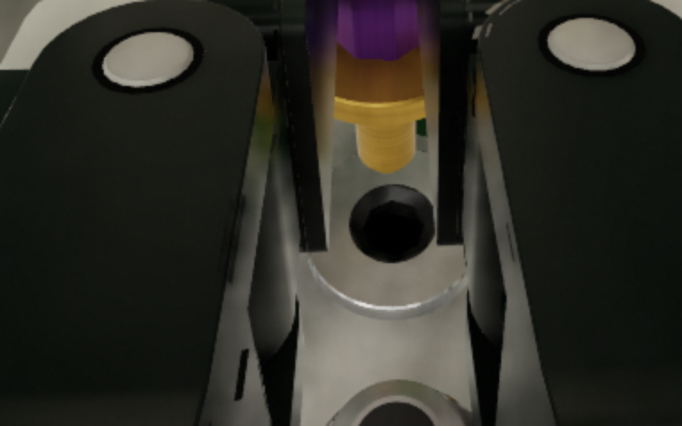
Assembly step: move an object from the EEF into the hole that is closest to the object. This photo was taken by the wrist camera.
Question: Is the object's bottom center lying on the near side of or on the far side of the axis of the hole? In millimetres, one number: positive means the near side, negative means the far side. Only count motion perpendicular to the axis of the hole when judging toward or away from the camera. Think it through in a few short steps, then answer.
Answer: Bottom at (387, 159), hole at (393, 222)
Gap along the axis ≈ 8.2 mm
Pushed straight in, it lands at (390, 189)
Its miss has a component of 33.1 px to the far side
Scale that way ≈ 6.08 px/mm
Offset = 33.1 / 6.08 = 5.4 mm
Answer: -5.4

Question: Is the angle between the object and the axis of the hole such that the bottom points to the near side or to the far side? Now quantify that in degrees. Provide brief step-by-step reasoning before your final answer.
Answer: If it were straight, the object would be seen about 32° from end-on
It's seen about 34° from end-on
Its top leans 34 - 32 = 2° to the far side, so its bottom points to the near side
Answer: Near side, 2 deg

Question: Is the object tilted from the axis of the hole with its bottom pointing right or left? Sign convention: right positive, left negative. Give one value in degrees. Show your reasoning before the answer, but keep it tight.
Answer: Bottom at (387, 159)
30 mm back along its center line: (379, 11)
If it were straight, that would be at (373, 19)
The difference has a component of 7.7 px right
At about 8.79 px/mm, that's 7.7 / 8.79 = 0.9 mm
Its top leans asin(0.9 / 30) = 2° that way, so its bottom points left
Answer: -2

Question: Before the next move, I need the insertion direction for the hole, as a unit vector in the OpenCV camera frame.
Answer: [0.03, 0.62, 0.79]

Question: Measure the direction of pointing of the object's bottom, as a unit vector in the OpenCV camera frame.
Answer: [0.00, 0.65, 0.76]

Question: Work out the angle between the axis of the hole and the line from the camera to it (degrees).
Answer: 28 deg
